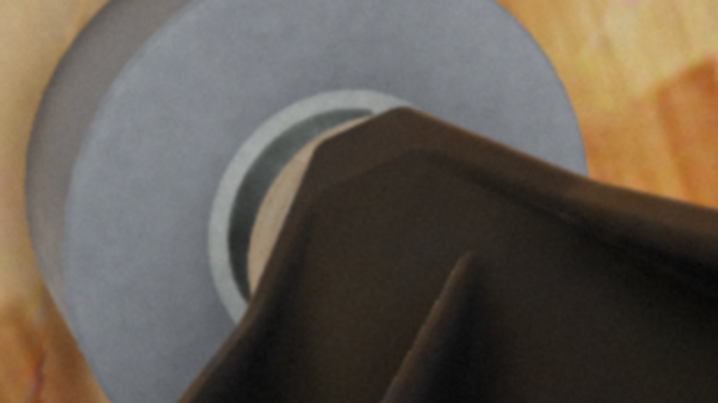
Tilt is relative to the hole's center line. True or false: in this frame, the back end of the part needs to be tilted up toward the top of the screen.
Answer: True
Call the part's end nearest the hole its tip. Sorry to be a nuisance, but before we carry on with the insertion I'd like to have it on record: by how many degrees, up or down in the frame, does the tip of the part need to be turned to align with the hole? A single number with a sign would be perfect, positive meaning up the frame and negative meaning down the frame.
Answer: -4°
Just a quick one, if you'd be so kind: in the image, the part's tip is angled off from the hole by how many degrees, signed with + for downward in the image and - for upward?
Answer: -4°
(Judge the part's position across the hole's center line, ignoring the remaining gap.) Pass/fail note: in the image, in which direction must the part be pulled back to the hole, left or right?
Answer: Right
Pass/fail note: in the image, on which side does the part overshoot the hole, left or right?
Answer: Left
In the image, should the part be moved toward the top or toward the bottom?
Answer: Bottom
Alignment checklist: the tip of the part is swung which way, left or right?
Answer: left
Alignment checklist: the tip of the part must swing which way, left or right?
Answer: right
